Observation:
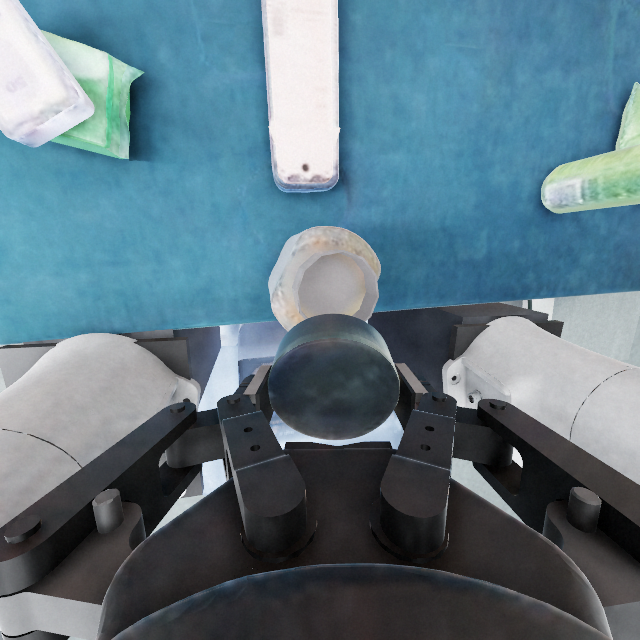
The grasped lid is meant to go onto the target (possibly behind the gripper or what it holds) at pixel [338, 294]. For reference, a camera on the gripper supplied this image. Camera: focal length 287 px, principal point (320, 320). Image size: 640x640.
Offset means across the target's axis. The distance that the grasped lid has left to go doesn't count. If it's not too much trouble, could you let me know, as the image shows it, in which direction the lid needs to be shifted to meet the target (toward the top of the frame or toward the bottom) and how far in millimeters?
Toward the top of the frame, 32.1 mm
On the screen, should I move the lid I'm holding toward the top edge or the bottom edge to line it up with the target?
top
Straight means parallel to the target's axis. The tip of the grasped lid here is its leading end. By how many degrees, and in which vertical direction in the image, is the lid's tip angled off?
12° up
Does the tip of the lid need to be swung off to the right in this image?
No.
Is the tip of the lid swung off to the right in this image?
Yes.
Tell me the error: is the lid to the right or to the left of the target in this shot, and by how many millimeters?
To the left, 12.7 millimeters
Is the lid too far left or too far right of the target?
left
